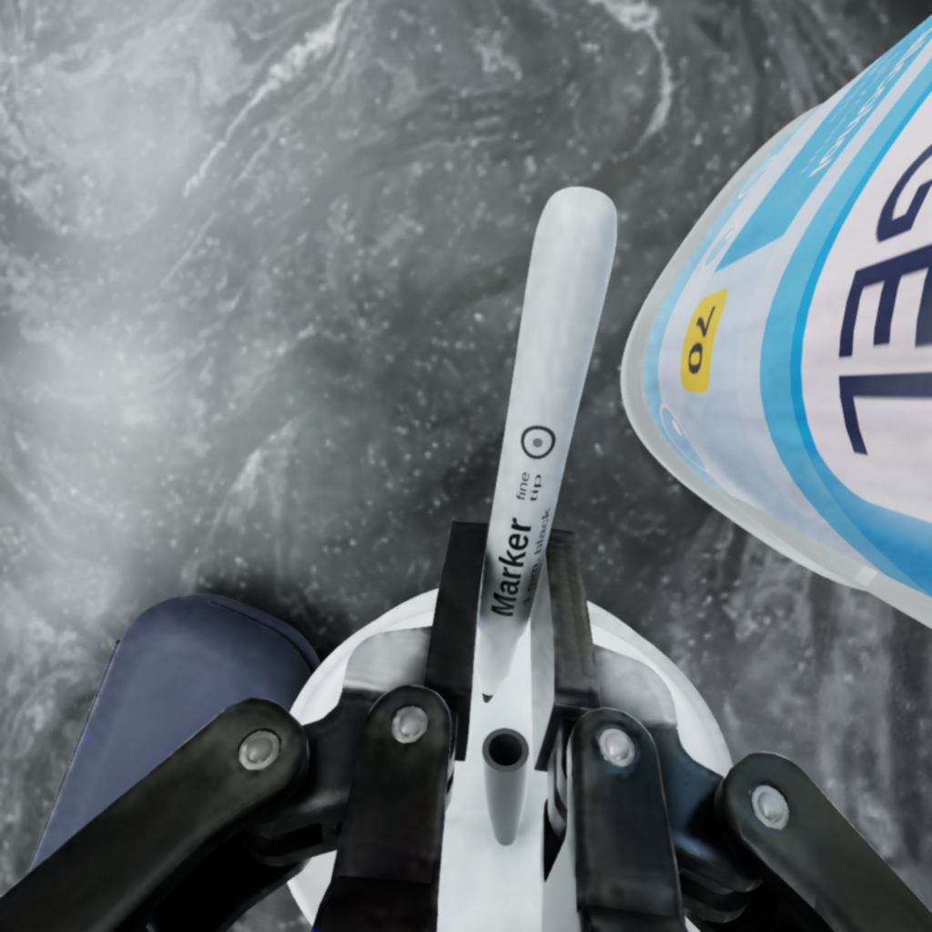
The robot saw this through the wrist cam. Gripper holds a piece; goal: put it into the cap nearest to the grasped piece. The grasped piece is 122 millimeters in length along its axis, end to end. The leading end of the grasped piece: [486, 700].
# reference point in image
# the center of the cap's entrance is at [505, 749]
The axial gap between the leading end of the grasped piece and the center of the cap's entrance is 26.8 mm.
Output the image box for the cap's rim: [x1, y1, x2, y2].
[488, 733, 522, 765]
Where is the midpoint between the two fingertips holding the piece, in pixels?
[510, 560]
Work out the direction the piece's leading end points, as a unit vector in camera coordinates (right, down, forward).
[-0.07, 0.74, 0.67]
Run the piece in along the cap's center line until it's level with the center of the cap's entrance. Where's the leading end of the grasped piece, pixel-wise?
[488, 761]
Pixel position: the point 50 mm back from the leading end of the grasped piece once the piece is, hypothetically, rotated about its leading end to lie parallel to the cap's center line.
[482, 549]
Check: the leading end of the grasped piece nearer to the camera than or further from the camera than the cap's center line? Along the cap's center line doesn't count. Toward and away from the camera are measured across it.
nearer
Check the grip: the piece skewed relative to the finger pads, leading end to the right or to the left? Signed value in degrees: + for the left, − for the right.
0.7
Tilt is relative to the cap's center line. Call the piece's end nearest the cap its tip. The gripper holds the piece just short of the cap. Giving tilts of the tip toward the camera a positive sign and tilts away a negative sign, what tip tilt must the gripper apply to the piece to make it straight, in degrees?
+7.5°
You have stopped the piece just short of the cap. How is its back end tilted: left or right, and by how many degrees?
Right, 6.4°
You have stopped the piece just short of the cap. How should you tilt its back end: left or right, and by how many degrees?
Left, 6.4°
